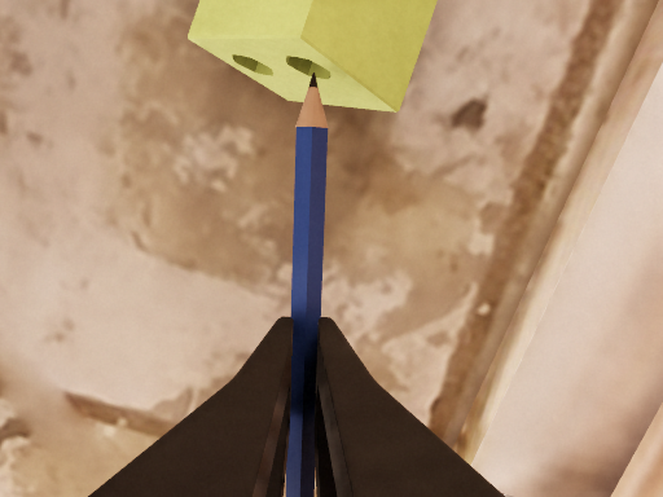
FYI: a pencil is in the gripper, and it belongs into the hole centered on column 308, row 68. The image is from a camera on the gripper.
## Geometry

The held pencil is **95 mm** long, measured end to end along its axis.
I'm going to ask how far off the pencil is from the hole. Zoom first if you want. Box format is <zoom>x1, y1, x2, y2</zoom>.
<zoom>160, 0, 430, 270</zoom>
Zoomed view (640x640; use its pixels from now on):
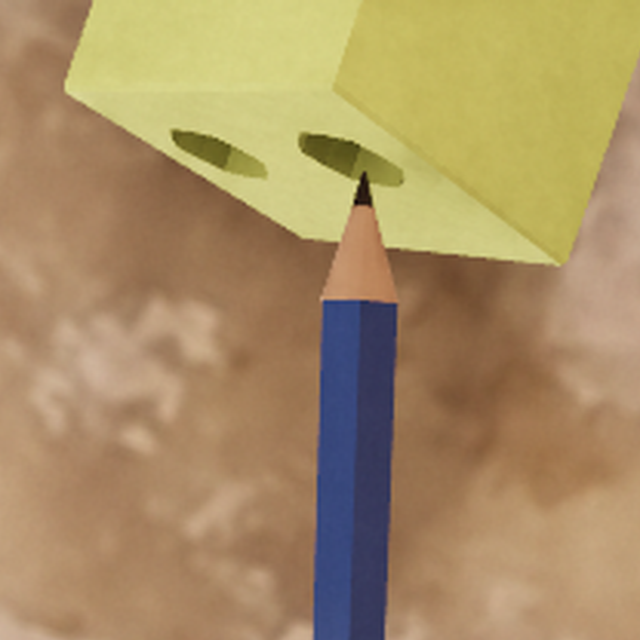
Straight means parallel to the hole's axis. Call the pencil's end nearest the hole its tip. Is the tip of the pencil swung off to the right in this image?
No.
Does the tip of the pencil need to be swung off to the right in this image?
Yes.
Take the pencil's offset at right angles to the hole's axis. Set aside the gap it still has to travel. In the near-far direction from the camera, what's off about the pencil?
It's too near the camera.
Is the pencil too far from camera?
No
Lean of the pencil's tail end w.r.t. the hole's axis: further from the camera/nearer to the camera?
Further
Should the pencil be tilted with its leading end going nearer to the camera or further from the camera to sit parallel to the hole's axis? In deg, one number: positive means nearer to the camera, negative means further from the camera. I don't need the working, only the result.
-6
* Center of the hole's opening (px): (351, 160)
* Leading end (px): (364, 171)
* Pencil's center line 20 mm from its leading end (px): (356, 407)
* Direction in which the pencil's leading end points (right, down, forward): [0.04, -0.99, -0.14]
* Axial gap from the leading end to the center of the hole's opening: 2.6 mm
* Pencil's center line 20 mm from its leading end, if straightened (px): (287, 393)
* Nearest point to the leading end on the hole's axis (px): (341, 187)
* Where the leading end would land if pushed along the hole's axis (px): (374, 143)
